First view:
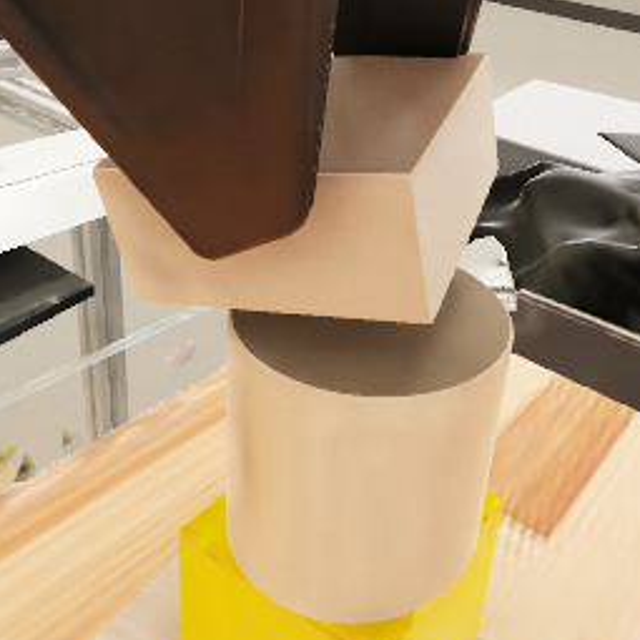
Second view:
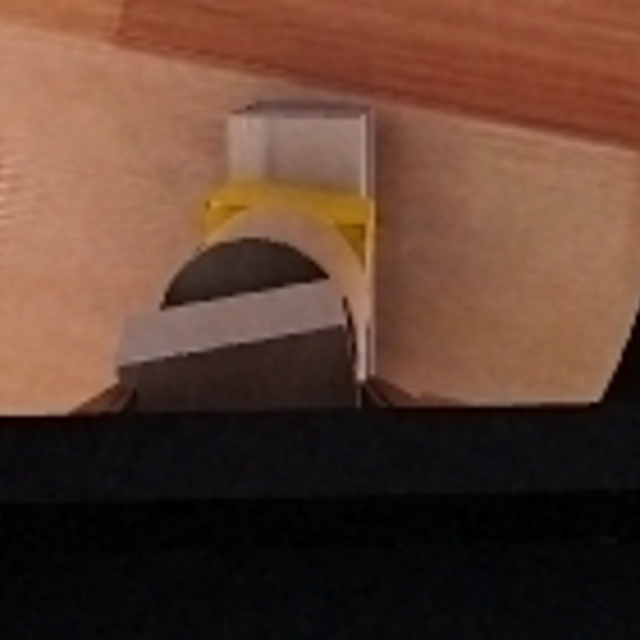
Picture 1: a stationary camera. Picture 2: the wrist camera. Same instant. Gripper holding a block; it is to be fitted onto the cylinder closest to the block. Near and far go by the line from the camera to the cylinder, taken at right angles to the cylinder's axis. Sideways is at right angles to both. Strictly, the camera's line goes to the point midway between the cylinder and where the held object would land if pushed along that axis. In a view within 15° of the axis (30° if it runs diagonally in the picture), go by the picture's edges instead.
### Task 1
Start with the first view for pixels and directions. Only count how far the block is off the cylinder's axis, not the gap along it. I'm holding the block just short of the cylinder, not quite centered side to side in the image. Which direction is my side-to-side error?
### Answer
Leftward.
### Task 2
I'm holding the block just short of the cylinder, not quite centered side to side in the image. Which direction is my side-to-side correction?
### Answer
Rightward.
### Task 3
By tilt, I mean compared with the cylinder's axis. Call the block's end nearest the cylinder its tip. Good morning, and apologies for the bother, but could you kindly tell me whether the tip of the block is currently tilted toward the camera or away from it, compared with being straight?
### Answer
Away
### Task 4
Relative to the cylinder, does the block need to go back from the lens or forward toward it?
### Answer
Forward toward the lens, 1.8 mm.
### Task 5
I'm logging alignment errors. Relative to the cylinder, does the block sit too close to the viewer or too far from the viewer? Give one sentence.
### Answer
It sits too far from the viewer.
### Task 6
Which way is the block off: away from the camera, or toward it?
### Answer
away
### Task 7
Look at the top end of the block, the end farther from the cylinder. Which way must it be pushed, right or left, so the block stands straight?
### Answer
Right
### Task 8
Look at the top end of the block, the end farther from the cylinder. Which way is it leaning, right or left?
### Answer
Left
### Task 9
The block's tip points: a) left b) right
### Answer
b
